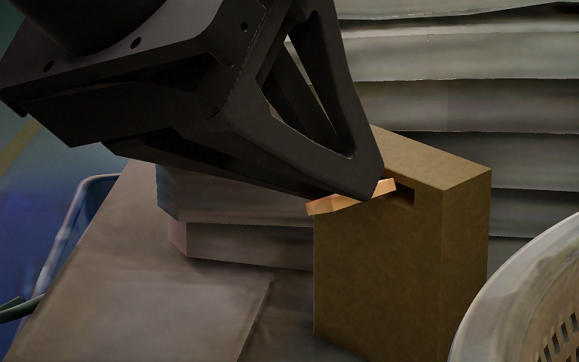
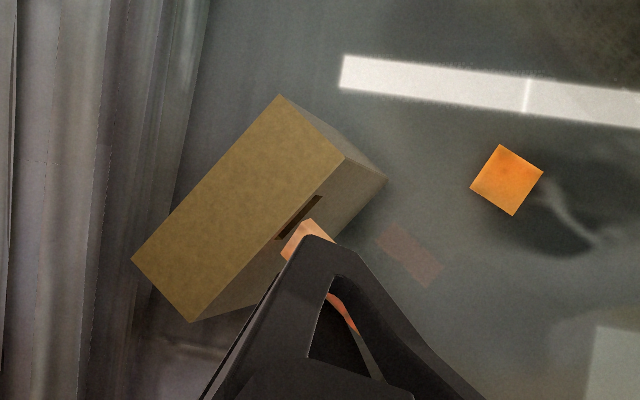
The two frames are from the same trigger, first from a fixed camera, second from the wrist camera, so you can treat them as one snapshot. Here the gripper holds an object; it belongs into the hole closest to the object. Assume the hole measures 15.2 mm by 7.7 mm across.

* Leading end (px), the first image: (381, 186)
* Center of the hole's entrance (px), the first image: (395, 193)
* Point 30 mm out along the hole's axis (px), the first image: (329, 223)
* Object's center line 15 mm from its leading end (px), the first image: (349, 197)
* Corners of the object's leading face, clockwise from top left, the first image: (367, 182), (393, 177), (396, 189), (370, 194)
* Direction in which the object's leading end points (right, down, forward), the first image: [0.70, -0.22, 0.68]
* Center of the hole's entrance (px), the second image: (298, 217)
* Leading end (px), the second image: (295, 235)
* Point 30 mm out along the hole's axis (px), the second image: (385, 304)
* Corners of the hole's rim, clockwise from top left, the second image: (315, 194), (322, 196), (282, 239), (273, 239)
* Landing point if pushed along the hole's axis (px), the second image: (286, 227)
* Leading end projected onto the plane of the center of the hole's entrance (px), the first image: (388, 183)
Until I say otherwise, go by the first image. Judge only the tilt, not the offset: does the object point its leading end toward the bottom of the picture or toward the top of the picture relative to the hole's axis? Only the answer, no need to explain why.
Down
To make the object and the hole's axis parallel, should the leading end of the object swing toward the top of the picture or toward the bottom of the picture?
Up
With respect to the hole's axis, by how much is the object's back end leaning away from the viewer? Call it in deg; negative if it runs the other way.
-3
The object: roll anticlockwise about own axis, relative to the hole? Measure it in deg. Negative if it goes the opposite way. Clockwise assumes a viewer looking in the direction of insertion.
25
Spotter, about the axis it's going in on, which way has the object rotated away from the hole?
Counterclockwise
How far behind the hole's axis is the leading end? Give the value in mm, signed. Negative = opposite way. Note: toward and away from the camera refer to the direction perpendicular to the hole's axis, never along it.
1.4
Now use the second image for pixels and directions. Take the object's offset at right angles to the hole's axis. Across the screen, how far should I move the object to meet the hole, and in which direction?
3.7 mm to the right
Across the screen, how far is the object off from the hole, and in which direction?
3.7 mm to the left
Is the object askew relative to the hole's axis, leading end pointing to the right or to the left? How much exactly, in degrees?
0 deg
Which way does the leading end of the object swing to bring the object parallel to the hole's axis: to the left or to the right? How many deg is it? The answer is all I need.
0 deg
